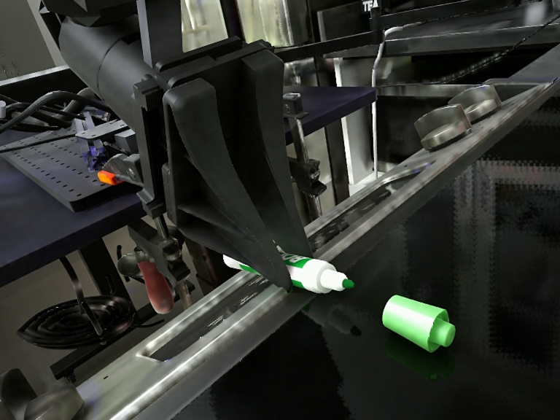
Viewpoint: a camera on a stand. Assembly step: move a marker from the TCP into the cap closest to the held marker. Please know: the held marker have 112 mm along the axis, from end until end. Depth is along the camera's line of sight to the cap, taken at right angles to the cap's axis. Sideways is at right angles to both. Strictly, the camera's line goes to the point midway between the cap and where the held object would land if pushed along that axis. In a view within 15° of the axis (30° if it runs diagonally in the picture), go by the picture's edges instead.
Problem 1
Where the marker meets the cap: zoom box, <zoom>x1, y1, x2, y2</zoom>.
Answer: <zoom>280, 220, 410, 350</zoom>
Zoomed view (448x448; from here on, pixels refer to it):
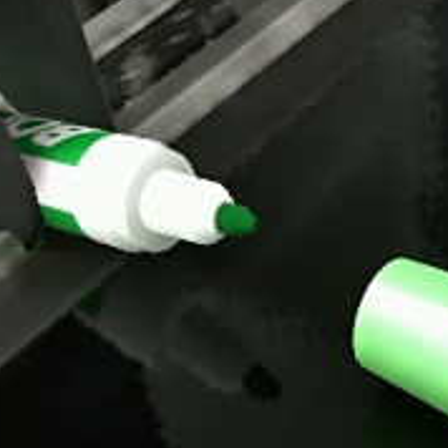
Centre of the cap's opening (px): (385, 313)
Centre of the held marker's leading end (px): (256, 225)
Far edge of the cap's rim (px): (407, 322)
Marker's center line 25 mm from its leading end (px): (135, 194)
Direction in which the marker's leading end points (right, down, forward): [0.61, 0.05, -0.79]
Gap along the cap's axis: 20 mm
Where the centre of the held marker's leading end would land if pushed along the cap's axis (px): (377, 275)
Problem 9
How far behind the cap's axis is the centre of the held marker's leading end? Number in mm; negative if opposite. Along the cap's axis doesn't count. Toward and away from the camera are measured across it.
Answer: -6
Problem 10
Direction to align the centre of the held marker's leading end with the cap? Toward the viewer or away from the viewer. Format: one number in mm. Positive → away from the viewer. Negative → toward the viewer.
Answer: 6
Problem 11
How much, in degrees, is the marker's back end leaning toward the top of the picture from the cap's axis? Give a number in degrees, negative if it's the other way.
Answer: -6
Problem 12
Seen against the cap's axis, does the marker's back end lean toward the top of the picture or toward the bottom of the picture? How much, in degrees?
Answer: Down, 6 degrees
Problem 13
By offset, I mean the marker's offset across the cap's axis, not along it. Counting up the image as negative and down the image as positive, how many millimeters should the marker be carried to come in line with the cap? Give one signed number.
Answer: +4 mm
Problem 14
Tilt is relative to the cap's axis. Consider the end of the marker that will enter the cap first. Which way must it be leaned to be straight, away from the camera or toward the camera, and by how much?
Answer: Away from the camera, 9°
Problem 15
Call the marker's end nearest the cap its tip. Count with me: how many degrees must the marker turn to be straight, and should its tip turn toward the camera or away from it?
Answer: 9 degrees, away from the camera.
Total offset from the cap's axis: 8 mm
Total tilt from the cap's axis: 11 degrees
